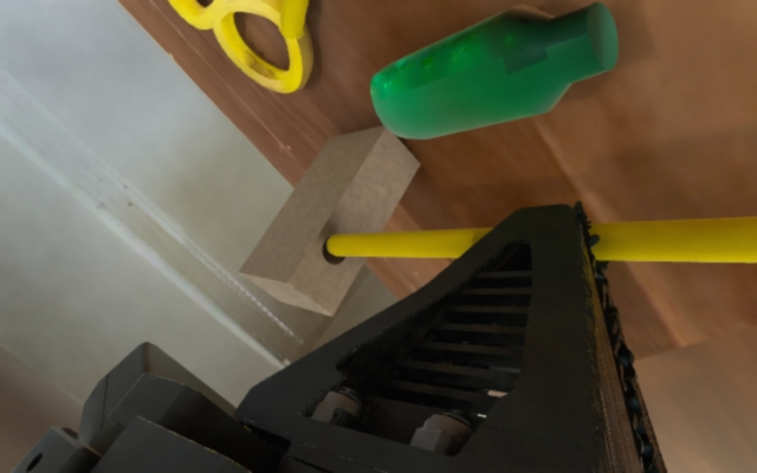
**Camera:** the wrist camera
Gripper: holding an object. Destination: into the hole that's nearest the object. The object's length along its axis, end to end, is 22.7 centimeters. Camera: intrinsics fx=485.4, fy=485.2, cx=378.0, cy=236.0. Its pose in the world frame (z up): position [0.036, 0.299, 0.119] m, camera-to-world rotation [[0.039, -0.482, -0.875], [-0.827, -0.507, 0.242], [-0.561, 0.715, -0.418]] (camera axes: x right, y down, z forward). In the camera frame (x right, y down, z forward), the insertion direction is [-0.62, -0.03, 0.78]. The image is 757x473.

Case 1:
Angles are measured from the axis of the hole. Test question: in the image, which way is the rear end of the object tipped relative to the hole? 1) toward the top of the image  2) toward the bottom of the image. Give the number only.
1
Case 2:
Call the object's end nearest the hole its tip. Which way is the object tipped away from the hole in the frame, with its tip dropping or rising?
dropping
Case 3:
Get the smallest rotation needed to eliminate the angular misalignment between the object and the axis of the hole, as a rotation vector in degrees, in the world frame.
[-3, -3, 0]
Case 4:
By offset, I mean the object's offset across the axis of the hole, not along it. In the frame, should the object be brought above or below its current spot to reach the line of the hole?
Below
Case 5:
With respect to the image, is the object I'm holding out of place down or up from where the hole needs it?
up
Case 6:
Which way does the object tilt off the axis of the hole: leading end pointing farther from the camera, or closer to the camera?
Closer
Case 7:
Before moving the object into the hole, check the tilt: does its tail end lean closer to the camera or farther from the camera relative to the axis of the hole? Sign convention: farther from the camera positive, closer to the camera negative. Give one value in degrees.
3
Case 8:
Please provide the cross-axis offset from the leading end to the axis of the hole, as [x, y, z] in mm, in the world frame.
[-1.9, -1.8, 0.0]
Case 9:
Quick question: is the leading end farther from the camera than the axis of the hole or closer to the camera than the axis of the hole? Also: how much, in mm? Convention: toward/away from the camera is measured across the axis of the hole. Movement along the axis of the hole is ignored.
Closer, 2.1 mm
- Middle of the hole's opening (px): (335, 249)
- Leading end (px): (332, 245)
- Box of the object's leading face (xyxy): [324, 235, 340, 254]
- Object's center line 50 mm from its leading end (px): (434, 245)
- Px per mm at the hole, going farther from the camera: 2.2
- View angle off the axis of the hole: 34 degrees
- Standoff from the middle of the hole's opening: 1.4 mm
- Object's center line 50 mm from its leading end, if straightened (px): (428, 253)
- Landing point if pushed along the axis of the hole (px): (330, 244)
